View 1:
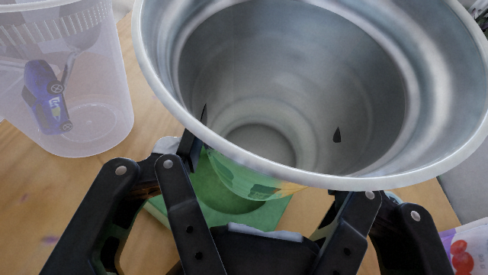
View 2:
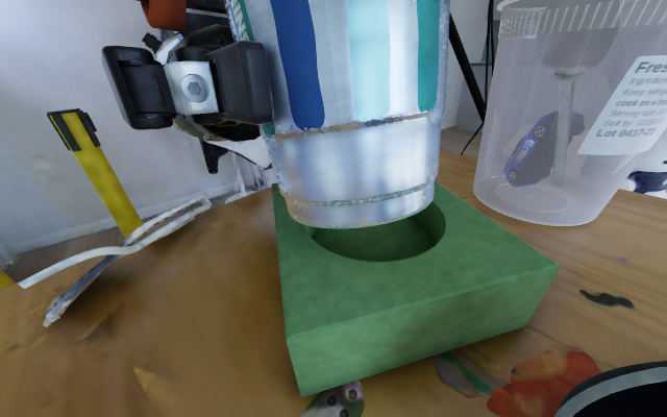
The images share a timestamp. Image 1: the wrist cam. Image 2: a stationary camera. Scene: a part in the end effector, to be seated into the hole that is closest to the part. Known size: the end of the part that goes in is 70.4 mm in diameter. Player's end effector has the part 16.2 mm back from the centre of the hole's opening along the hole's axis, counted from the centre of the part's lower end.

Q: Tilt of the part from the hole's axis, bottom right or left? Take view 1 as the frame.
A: right
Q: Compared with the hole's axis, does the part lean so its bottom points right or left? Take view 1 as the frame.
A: right
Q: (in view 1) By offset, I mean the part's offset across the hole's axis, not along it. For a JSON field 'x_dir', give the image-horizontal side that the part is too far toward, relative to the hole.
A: right
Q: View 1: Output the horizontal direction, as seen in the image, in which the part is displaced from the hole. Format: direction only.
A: right
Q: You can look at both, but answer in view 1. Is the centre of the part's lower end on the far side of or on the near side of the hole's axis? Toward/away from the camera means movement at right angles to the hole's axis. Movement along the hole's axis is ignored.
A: far side
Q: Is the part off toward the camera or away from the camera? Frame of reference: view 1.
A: away from the camera
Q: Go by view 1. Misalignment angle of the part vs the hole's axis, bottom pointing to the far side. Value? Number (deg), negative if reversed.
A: 14.1
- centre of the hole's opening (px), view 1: (233, 169)
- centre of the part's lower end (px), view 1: (256, 158)
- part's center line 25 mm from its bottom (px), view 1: (261, 147)
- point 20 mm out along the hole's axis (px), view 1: (237, 157)
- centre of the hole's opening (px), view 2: (372, 213)
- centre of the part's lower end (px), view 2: (358, 201)
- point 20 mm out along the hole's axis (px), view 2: (373, 180)
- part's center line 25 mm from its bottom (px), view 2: (352, 147)
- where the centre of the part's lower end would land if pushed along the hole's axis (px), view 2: (358, 228)
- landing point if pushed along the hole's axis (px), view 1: (252, 168)
